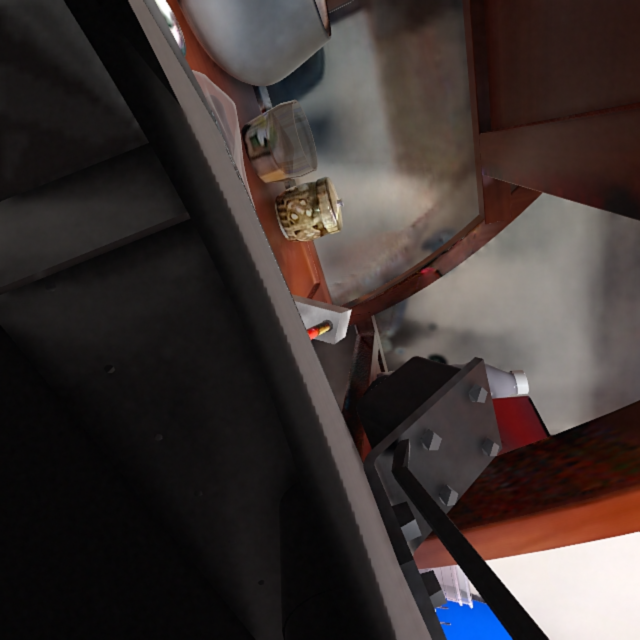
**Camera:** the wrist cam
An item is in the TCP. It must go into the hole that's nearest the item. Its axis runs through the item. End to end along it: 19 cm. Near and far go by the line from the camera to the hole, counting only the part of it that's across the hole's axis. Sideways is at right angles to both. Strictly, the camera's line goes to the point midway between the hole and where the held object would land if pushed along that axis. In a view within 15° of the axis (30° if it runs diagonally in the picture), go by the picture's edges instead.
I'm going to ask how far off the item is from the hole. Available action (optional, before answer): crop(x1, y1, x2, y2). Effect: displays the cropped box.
crop(270, 280, 370, 380)
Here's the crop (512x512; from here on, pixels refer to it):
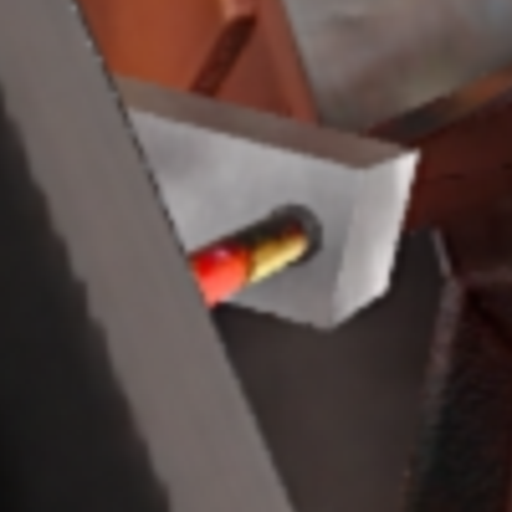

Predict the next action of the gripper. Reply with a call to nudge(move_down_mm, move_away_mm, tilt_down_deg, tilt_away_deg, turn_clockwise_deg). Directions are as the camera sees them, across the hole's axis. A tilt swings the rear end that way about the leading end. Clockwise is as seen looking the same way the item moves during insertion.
nudge(0.3, 4.3, -1, -9, 0)
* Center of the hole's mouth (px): x=292, y=234
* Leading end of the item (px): x=287, y=233
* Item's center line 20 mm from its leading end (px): x=226, y=264
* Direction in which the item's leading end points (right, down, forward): [0.42, -0.19, 0.89]
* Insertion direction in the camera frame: [0.30, -0.11, 0.95]

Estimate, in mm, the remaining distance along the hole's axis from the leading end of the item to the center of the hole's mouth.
Hard to tell at this size: probably 4 to 29 mm. A closer look would settle it.
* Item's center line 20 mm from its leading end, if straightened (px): x=244, y=253
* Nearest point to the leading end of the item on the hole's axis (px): x=262, y=247
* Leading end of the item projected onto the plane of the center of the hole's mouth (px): x=316, y=220
